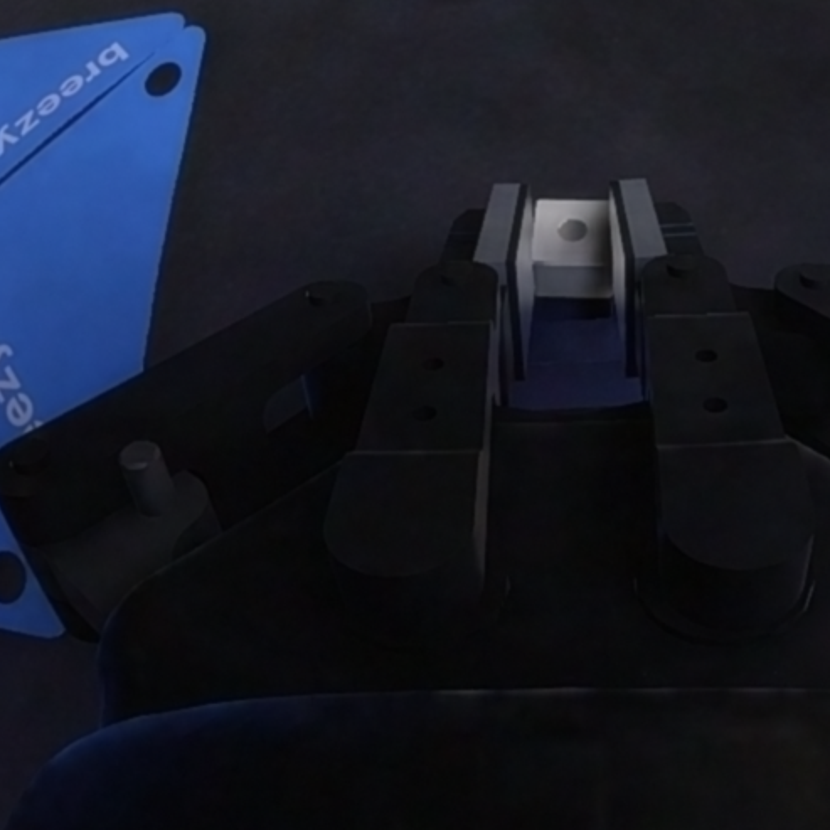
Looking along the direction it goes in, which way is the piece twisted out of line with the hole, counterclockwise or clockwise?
It's twisted 6° clockwise out of line.
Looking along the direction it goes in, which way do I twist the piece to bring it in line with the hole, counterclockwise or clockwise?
Twist it 6° counterclockwise.
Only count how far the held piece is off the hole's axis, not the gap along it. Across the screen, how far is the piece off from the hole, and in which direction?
1.5 mm to the right
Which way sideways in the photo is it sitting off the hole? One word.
right
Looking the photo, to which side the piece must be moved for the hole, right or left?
Left
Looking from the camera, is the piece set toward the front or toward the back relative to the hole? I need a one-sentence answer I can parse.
It is set toward the back.
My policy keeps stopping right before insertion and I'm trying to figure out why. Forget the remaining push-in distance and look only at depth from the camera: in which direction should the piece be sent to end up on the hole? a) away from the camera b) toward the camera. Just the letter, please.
b
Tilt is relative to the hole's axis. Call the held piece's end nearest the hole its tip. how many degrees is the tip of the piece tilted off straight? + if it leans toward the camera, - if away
+8°
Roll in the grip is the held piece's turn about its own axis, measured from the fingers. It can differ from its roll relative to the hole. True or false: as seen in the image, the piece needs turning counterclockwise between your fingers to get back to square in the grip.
True
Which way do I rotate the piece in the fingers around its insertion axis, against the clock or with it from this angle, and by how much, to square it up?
Against the clock, 4°
